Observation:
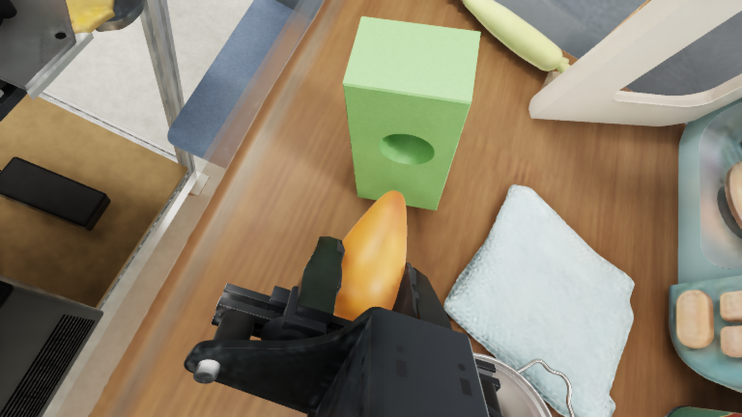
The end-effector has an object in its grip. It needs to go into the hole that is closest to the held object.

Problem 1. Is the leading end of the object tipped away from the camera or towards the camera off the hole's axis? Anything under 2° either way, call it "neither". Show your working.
If it were straight, the object would be seen about 65° from end-on
It's seen about 76° from end-on
Its back end leans 76 - 65 = 11° away from the camera, so its leading end points towards the camera
Answer: Towards
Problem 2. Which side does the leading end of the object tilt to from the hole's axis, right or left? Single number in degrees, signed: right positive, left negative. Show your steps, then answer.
Leading end at (397, 191)
50 mm back along its center line: (355, 300)
If it were straight, that would be at (375, 305)
The difference has a component of 21.0 px left
At about 2.49 px/mm, that's 21.0 / 2.49 = 8.4 mm
Its back end leans asin(8.4 / 50) = 10° that way, so its leading end points right
Answer: +10
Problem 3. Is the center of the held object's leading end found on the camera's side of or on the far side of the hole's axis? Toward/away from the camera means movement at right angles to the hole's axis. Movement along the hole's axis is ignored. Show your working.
Leading end at (397, 191), hole at (406, 150)
Gap along the axis ≈ 18.7 mm
Pushed straight in, it lands at (404, 154)
Its miss has a component of 4.8 px away from the camera
Scale that way ≈ 1.15 px/mm
Offset = 4.8 / 1.15 = 4.2 mm
Answer: Far side
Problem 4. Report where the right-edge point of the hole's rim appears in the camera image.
(434, 155)
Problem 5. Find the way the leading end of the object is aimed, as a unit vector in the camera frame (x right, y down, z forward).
[0.36, -0.92, 0.18]
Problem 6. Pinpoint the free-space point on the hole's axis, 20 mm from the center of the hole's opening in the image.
(398, 190)
